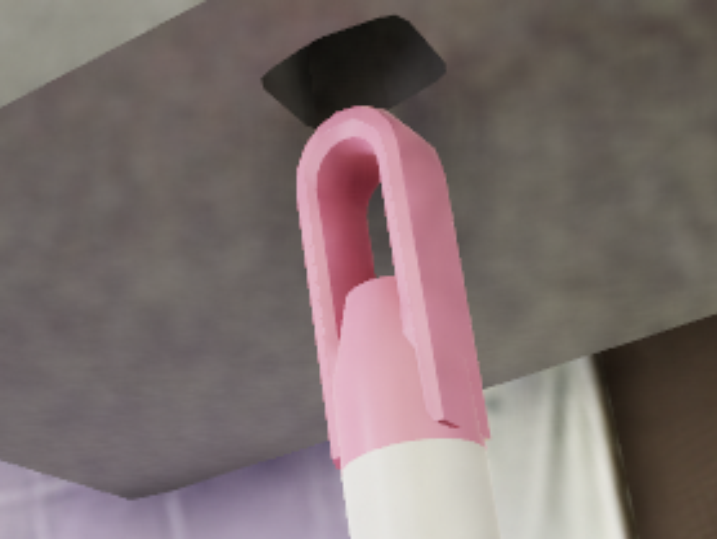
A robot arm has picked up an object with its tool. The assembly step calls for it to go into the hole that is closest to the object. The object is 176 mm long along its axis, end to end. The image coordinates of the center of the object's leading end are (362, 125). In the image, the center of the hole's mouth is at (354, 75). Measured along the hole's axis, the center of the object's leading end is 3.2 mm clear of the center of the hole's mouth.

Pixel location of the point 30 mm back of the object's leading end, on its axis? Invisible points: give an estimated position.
(409, 432)

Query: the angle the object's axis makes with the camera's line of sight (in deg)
58 degrees

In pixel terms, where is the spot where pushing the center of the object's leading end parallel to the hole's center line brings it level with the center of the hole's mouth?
(357, 94)

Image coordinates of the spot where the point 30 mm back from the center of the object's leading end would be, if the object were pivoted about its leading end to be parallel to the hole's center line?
(408, 432)

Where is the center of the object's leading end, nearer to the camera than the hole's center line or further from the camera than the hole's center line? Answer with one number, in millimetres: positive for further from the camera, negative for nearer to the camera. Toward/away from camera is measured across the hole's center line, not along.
+2.9

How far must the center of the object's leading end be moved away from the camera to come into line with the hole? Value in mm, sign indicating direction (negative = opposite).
-2.9

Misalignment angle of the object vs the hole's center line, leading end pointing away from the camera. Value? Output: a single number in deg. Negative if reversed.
0
